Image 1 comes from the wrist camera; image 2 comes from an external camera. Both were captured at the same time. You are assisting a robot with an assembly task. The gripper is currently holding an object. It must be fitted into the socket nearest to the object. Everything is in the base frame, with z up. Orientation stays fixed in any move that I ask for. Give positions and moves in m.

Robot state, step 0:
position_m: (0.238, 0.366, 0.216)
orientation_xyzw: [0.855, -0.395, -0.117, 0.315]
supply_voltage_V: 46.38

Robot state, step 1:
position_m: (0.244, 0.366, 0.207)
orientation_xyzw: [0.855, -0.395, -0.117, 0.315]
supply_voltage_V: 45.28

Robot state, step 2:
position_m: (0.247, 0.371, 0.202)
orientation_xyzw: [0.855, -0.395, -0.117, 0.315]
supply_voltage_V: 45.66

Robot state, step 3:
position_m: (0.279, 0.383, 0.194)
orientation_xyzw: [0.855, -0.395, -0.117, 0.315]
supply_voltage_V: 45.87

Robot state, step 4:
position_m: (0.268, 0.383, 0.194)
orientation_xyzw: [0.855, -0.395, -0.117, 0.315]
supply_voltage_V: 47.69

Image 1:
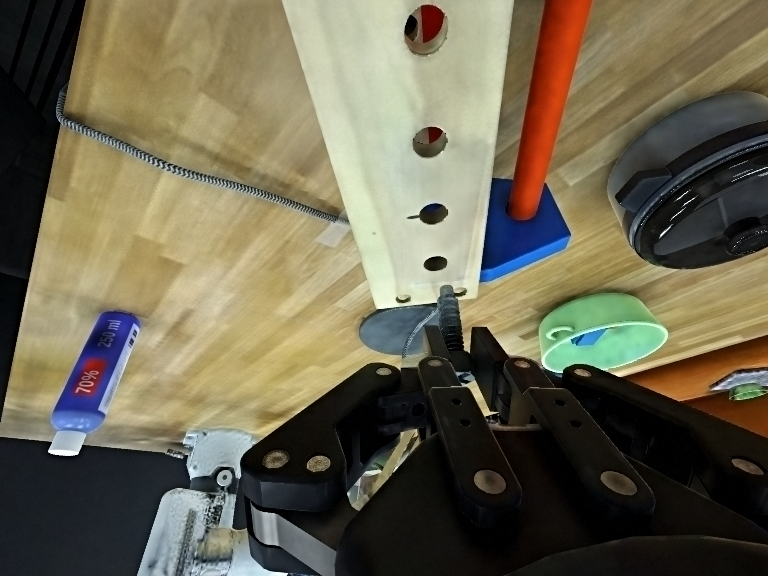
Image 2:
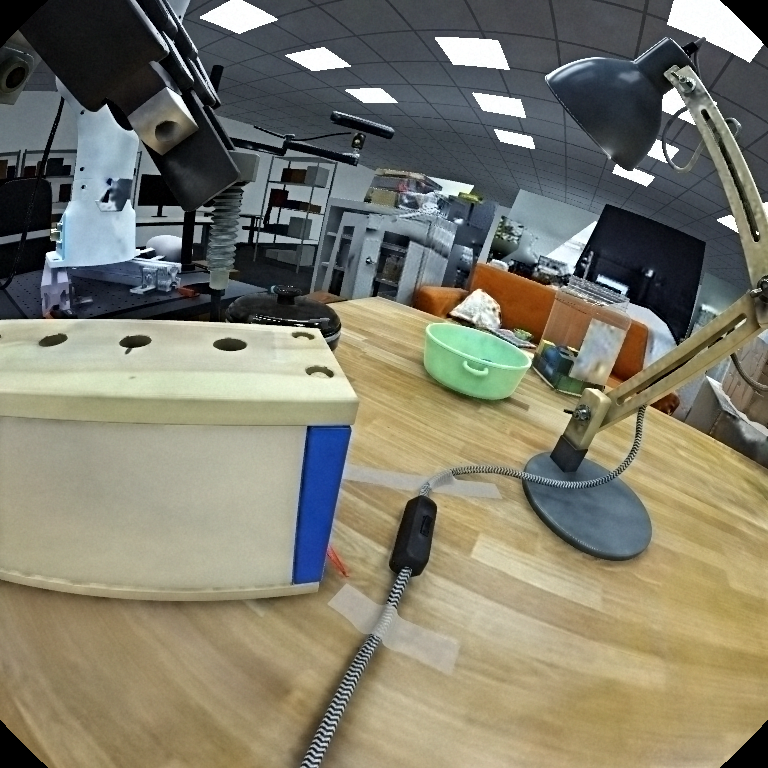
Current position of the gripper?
(0.268, 0.383, 0.194)

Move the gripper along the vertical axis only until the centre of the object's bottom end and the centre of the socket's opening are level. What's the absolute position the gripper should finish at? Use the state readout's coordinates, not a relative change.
(0.268, 0.383, 0.172)

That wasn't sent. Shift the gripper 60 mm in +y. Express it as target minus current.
(0.000, 0.060, 0.000)
